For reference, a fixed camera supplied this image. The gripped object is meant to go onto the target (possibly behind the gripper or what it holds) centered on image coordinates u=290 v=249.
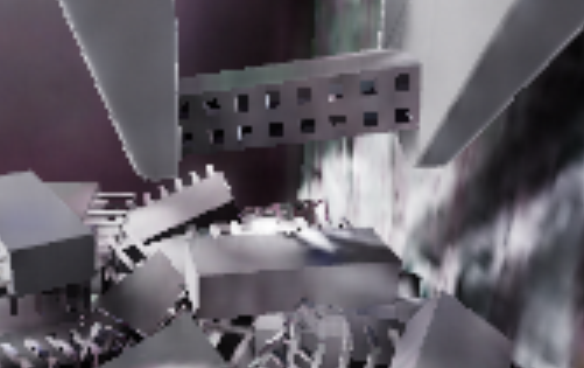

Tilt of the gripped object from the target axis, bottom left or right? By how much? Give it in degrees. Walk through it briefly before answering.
Bottom at (295, 121)
10 mm back along its center line: (285, 3)
If it were straight, that would be at (304, 2)
The difference has a component of 18.8 px left
At about 11.88 px/mm, that's 18.8 / 11.88 = 1.6 mm
Its top leans asin(1.6 / 10) = 9° that way, so its bottom points right
Answer: Right, 9 degrees
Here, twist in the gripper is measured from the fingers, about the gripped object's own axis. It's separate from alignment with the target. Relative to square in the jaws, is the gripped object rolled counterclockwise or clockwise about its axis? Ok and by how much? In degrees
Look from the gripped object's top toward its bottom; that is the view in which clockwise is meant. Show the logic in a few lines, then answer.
Across its bottom, its midline runs from (186, 134) to (411, 107)
Square in the fingers, that would run from (185, 141) to (406, 102)
So it's rolled about 12° clockwise
Answer: Clockwise, 12 degrees
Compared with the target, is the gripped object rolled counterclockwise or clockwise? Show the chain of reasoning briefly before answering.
Across its bottom, its midline runs from (186, 134) to (411, 107)
Matched to the target, that would run from (186, 143) to (402, 100)
So it's rolled about 18° clockwise
Answer: Clockwise
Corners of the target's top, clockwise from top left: (184, 238), (371, 225), (403, 261), (197, 276)
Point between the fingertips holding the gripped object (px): (283, 134)
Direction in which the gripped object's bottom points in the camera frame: [0.16, 0.85, 0.50]
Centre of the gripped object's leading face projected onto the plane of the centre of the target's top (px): (285, 248)
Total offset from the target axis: 0.5 mm
